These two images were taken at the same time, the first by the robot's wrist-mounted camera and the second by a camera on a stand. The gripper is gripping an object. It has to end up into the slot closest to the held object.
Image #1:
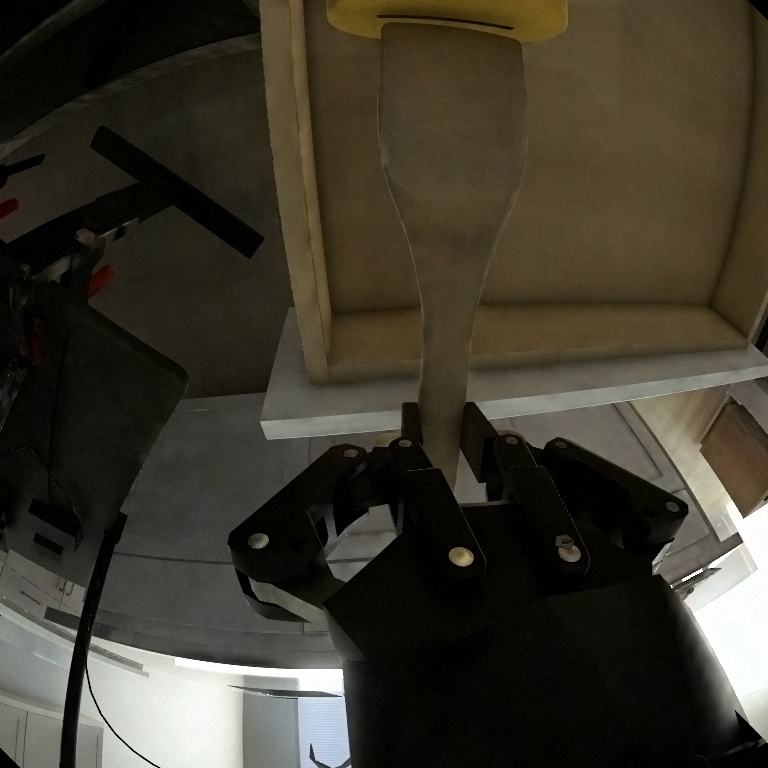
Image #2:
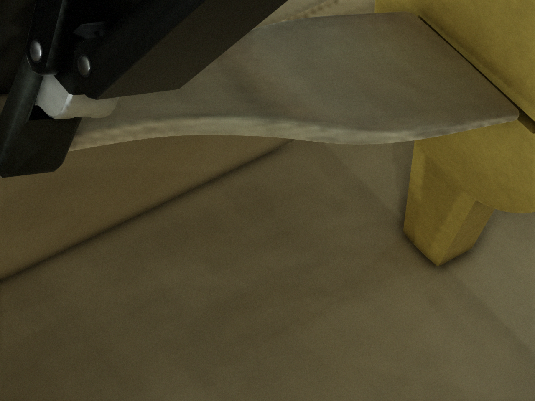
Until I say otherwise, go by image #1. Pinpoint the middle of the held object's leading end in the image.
(453, 27)
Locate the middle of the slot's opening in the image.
(447, 19)
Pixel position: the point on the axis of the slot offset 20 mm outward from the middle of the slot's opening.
(448, 57)
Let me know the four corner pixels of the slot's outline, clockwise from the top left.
(376, 14), (515, 27), (511, 30), (375, 18)
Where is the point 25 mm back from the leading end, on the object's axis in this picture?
(454, 73)
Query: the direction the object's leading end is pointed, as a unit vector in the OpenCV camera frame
[0.01, -0.92, -0.40]
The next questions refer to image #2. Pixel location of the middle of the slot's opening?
(474, 72)
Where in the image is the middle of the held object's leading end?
(466, 63)
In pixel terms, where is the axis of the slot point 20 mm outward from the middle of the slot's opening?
(430, 93)
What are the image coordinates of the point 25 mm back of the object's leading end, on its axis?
(412, 70)
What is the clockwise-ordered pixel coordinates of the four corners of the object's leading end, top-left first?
(417, 13), (521, 108), (517, 116), (414, 20)
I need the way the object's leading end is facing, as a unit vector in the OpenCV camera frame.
[0.76, -0.14, 0.64]
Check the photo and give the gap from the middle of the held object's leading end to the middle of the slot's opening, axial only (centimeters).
0.6
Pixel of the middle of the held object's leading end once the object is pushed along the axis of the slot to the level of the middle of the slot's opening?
(480, 56)
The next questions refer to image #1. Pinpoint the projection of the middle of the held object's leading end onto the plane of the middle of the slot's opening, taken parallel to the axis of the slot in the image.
(453, 14)
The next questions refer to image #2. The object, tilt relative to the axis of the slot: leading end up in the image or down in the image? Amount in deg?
12 deg down
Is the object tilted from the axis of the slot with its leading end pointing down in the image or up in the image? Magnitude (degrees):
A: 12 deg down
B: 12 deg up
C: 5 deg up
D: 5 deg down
A
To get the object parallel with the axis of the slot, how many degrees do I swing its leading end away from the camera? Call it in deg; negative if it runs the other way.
-11
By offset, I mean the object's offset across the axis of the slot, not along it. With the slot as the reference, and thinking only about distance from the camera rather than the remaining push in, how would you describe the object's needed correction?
Further from the camera
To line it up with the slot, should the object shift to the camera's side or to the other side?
the other side
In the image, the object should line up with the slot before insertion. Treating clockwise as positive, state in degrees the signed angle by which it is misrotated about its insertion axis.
-3°
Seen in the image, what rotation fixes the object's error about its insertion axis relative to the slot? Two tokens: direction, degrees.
clockwise 3
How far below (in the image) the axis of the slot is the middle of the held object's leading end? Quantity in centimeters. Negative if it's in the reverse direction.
-0.4
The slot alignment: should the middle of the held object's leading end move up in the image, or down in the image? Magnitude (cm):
0.4 cm down
